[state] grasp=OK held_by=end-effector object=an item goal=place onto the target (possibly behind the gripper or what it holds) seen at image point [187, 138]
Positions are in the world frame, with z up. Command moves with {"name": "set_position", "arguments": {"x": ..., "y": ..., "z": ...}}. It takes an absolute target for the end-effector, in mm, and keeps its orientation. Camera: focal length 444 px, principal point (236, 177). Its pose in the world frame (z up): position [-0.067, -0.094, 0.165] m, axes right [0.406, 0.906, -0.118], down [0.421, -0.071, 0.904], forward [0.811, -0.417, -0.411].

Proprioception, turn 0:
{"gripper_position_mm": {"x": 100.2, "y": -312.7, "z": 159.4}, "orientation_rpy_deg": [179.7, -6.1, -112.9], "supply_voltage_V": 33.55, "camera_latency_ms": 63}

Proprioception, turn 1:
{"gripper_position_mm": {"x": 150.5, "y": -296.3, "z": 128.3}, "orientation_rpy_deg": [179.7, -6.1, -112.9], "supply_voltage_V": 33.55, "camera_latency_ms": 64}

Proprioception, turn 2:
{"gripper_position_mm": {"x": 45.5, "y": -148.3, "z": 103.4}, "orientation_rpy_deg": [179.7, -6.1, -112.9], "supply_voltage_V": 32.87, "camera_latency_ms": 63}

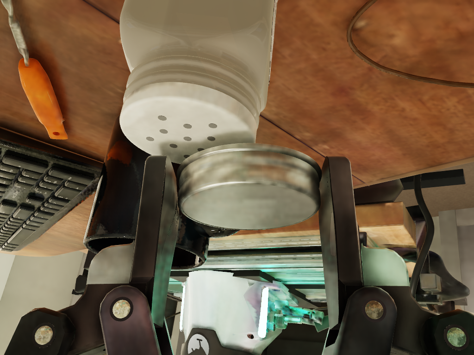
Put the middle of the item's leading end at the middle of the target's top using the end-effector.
{"name": "set_position", "arguments": {"x": 24.6, "y": -159.2, "z": 100.3}}

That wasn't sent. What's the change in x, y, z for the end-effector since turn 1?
{"x": -105.0, "y": 148.0, "z": -24.9}
